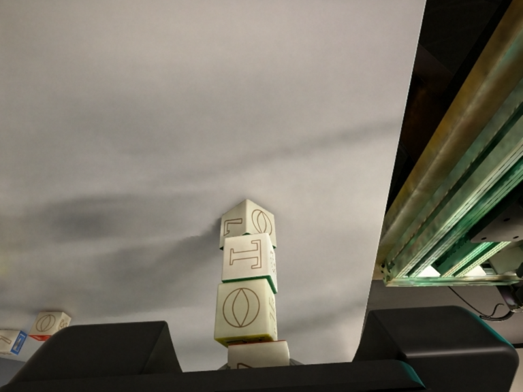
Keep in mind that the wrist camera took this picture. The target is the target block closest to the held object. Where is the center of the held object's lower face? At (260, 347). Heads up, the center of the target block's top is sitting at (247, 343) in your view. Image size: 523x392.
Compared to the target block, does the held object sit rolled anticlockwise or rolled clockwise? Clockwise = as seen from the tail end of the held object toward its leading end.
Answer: Clockwise
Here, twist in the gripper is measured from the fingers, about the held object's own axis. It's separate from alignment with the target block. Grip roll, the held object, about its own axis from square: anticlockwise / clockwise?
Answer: Anticlockwise
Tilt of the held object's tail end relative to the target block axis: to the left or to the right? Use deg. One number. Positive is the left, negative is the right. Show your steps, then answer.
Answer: Leading end at (260, 347)
10 mm back along its center line: (261, 369)
If it were straight, that would be at (261, 369)
The difference has a component of 0.4 px to the right
At about 1.91 px/mm, that's 0.4 / 1.91 = 0.2 mm
Its tail end leans asin(0.2 / 10) = 1° that way, so its leading end points to the left
So: -1
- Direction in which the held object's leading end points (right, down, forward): [-0.06, -0.76, 0.65]
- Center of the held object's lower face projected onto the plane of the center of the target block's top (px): (260, 343)
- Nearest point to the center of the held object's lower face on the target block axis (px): (247, 348)
